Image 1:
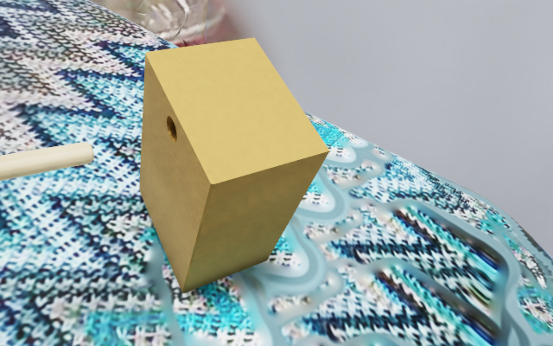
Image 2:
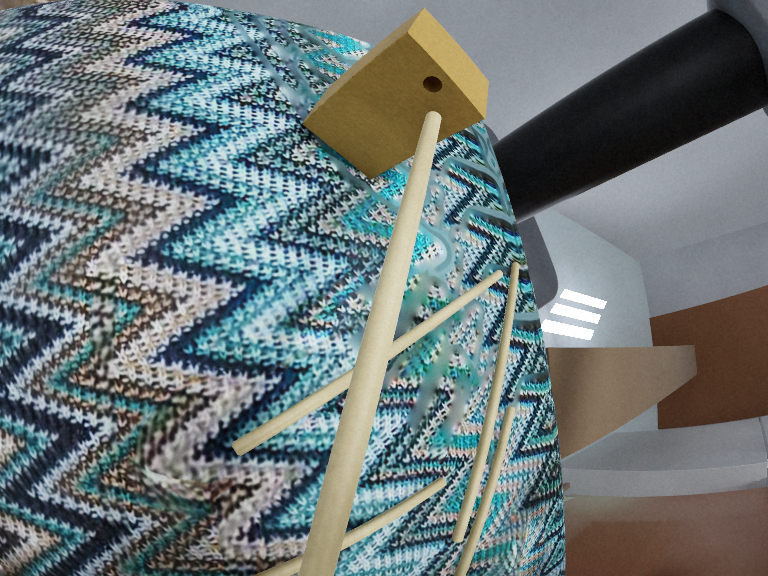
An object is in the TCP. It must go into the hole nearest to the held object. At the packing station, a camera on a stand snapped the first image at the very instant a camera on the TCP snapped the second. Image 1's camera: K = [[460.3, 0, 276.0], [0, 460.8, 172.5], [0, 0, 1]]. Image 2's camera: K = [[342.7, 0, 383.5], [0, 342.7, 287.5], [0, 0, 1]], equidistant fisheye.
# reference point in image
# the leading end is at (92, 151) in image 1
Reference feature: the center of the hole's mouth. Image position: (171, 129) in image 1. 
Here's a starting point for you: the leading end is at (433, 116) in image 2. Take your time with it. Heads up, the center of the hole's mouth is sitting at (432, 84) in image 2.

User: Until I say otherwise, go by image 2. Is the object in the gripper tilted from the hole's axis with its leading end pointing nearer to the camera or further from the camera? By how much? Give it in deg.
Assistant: 3° further
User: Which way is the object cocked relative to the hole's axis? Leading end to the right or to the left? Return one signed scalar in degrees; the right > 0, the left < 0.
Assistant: -1
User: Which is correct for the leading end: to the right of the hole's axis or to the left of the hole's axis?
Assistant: Right
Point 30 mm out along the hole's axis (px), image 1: (68, 152)
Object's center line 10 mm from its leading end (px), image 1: (52, 158)
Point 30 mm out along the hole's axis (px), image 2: (419, 120)
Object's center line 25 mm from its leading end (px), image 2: (424, 154)
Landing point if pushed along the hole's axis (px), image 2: (442, 87)
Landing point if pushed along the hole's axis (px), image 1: (176, 132)
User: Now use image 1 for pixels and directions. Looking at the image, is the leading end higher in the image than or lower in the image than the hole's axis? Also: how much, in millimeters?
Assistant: 1.3 mm lower
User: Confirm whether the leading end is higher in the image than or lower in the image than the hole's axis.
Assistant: Lower
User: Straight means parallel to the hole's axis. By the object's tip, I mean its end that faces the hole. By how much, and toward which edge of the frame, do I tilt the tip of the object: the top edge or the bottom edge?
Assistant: 2° toward the top edge
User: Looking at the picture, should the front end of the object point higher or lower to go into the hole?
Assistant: higher
